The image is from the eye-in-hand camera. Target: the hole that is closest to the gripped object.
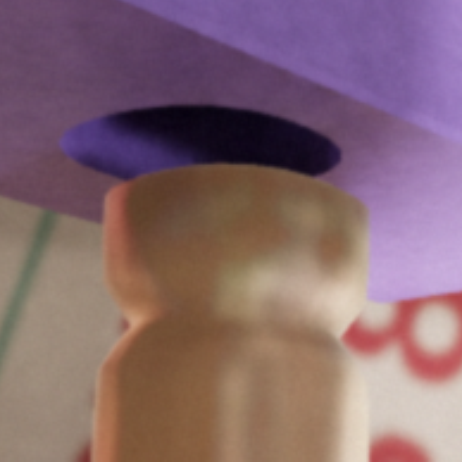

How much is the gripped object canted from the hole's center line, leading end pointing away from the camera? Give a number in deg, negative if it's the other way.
0
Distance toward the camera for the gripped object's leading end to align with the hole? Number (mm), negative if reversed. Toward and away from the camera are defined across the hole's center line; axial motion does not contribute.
2.6
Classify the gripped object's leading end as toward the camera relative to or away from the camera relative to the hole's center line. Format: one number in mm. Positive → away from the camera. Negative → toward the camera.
2.6
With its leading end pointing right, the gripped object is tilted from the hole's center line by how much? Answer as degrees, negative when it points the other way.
1
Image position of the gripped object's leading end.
[238, 199]
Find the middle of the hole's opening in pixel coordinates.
[201, 152]
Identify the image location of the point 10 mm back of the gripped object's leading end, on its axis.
[233, 380]
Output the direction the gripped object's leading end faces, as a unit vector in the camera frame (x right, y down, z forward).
[0.04, -0.93, 0.37]
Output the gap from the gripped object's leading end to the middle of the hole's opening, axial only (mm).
1.9 mm
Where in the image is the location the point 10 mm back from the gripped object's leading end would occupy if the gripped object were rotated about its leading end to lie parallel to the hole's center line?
[237, 380]
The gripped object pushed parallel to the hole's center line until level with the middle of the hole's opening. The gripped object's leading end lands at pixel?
[238, 166]
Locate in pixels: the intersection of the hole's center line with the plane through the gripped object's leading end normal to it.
[201, 185]
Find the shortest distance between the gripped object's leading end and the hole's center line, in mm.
3.3 mm
